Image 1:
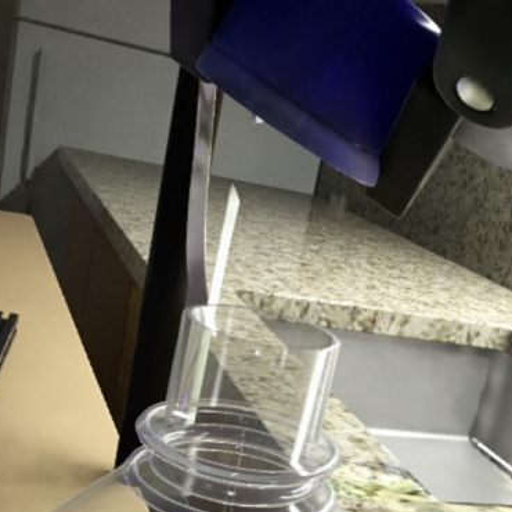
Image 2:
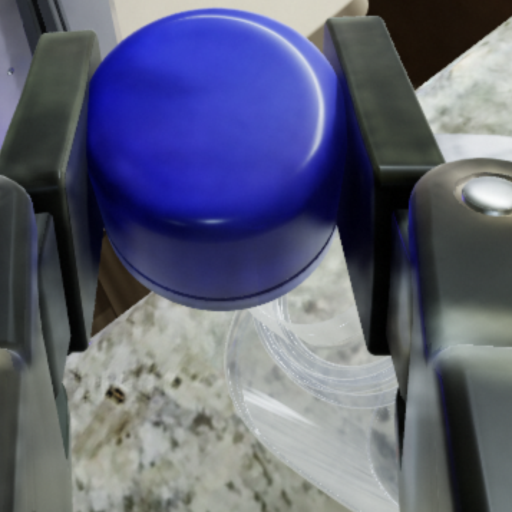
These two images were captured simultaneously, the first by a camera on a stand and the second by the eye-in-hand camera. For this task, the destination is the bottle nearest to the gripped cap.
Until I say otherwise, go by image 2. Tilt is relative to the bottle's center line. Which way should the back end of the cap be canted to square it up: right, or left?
It should be canted left.
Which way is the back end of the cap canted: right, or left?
It's canted right.
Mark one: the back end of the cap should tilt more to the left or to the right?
left
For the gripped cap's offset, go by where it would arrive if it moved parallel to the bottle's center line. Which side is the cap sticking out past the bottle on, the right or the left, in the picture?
left
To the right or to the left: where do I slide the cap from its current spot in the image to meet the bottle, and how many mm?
To the right, 1.7 mm
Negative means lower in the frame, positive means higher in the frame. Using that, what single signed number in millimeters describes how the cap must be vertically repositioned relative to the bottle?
+2.3 mm
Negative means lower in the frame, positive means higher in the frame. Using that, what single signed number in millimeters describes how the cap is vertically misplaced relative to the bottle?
-2.3 mm
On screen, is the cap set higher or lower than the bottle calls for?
lower
